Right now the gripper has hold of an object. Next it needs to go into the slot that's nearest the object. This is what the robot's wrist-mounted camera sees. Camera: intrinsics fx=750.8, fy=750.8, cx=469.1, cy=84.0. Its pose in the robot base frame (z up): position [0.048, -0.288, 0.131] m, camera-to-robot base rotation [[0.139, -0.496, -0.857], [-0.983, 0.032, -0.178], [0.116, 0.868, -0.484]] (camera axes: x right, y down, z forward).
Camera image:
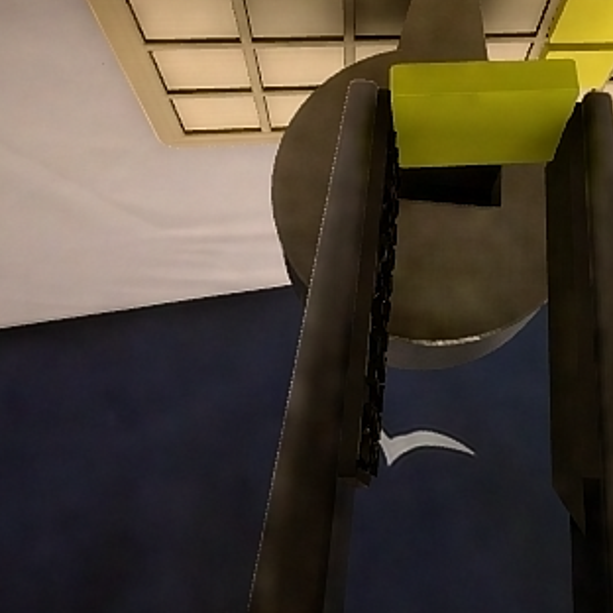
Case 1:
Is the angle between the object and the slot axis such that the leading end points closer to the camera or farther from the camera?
farther

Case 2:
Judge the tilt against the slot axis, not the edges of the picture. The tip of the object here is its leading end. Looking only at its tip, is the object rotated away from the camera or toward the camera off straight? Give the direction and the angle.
Away from the camera, 3.3°

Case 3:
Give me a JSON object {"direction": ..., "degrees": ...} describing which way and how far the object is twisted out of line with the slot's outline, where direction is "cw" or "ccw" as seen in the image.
{"direction": "ccw", "degrees": 6.2}

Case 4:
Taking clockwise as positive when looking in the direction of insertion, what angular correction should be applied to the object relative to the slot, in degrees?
6.2°

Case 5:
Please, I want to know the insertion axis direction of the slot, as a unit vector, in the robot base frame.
[-1.00, 0.00, 0.00]

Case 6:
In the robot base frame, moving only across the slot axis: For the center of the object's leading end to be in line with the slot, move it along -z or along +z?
-z

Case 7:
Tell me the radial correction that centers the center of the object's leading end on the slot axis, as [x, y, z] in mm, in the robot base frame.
[0.0, 0.6, -14.5]

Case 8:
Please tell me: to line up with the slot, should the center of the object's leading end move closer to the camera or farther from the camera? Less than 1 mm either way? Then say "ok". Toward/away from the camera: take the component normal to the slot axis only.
farther

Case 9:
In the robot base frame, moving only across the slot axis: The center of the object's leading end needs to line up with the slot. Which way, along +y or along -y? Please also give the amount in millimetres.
+y, 0.6 mm
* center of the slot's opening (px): (434, 179)
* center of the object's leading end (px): (475, 151)
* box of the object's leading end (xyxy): [397, 134, 554, 168]
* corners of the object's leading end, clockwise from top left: (397, 140), (550, 134), (554, 162), (397, 168)
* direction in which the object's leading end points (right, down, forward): [-0.05, 0.47, 0.88]
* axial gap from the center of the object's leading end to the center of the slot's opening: 46.6 mm
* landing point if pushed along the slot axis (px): (443, 242)
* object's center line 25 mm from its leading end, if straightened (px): (503, 72)
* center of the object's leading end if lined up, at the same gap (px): (461, 73)
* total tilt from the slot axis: 5.7 deg
